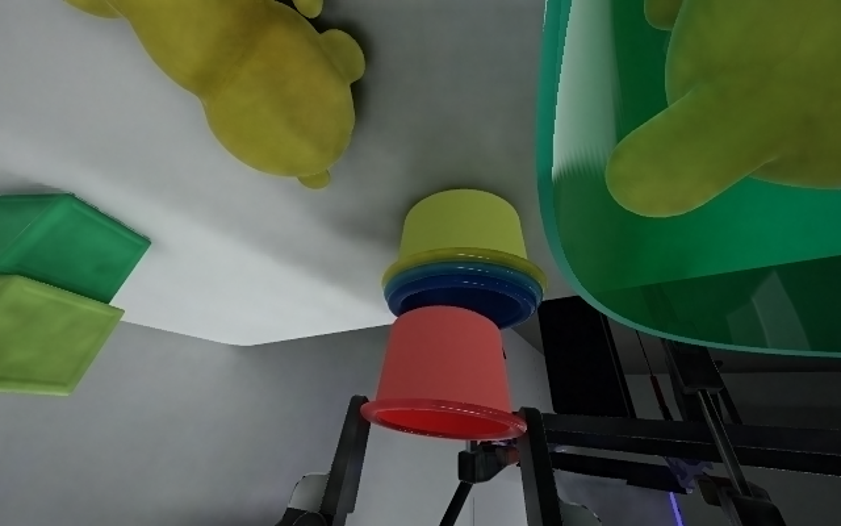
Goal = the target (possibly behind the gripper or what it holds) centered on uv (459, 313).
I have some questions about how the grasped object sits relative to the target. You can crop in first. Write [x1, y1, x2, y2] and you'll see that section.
[320, 250, 560, 490]
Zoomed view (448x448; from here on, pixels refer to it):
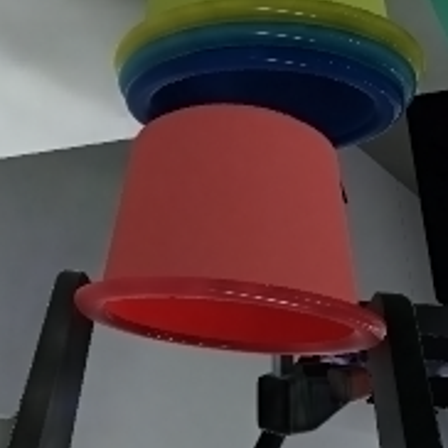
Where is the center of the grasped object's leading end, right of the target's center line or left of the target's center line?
left
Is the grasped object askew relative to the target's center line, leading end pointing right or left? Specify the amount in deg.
right, 1°
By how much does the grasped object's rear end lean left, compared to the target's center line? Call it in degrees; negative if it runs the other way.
+1
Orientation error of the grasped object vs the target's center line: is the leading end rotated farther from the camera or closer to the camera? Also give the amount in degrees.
farther, 10°
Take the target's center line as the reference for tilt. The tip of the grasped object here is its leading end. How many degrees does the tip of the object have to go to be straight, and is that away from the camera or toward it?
10°, toward the camera
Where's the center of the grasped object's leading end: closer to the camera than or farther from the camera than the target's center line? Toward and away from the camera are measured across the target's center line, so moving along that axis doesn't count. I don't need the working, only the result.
farther
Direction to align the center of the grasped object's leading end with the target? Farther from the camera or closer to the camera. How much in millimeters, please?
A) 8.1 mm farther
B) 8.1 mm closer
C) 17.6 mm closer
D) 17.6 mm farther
B
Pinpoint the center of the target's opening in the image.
(259, 119)
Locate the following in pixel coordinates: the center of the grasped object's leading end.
(233, 151)
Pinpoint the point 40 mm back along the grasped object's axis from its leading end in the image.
(226, 311)
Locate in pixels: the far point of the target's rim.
(256, 151)
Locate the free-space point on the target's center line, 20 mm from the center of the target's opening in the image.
(259, 194)
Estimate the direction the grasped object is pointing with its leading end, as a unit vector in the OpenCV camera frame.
[0.10, -0.76, 0.64]
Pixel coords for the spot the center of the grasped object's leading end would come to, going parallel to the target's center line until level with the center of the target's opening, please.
(233, 128)
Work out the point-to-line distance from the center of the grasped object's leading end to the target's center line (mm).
10.8 mm
